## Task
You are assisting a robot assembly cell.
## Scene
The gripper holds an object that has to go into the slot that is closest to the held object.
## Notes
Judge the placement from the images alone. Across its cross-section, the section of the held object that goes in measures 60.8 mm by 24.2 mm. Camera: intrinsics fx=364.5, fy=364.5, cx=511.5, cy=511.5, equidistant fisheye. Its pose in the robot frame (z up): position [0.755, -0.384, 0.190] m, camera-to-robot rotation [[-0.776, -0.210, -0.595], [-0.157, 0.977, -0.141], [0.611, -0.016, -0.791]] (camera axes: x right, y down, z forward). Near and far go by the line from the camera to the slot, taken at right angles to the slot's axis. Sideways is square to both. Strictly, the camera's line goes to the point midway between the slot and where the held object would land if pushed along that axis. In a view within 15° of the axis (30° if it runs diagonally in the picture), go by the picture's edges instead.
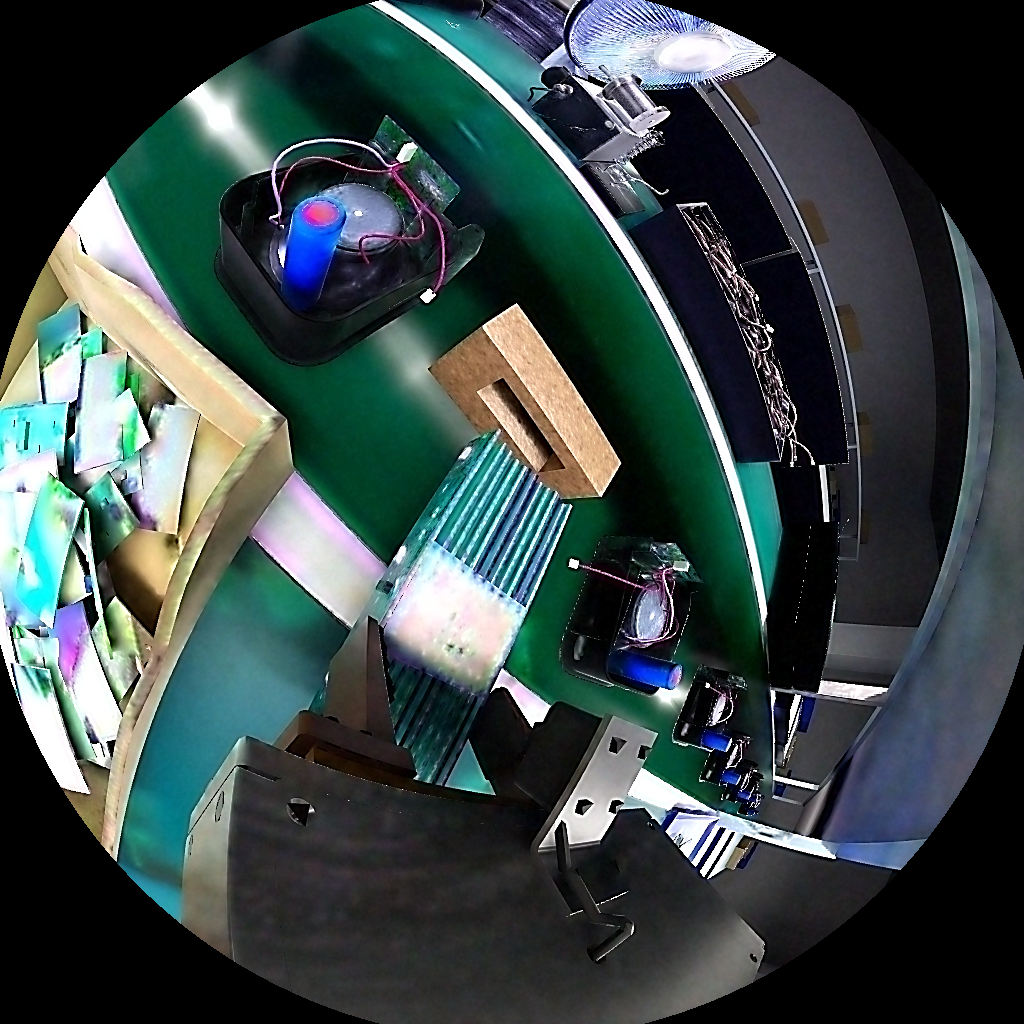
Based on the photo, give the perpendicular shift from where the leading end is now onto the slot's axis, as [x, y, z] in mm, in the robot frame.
[12.2, -7.8, -6.8]

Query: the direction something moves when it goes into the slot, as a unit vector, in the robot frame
[-0.54, -0.84, 0.00]

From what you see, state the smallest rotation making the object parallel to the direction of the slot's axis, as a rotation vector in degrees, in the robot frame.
[-5, 3, -8]

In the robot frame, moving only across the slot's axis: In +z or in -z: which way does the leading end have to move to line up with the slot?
-z

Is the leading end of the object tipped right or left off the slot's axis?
left

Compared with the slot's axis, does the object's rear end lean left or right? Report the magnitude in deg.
9° right

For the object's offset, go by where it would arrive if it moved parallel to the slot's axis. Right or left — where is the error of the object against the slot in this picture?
Right

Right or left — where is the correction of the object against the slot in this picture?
Left

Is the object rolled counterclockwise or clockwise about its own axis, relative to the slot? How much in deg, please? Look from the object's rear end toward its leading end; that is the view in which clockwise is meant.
1° counterclockwise

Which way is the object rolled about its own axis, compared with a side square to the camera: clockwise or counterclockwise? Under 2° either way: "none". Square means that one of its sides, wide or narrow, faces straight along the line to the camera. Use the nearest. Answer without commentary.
clockwise
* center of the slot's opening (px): (522, 429)
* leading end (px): (523, 473)
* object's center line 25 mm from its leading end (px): (503, 510)
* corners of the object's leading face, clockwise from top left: (470, 439), (500, 426), (573, 505), (542, 510)
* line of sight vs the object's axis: 57°
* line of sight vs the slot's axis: 53°
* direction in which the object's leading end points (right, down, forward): [0.41, -0.79, 0.45]
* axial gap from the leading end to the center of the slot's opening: 21.7 mm
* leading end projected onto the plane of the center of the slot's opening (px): (544, 447)
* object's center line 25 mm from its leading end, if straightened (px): (496, 506)
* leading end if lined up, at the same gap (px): (499, 453)
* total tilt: 9°
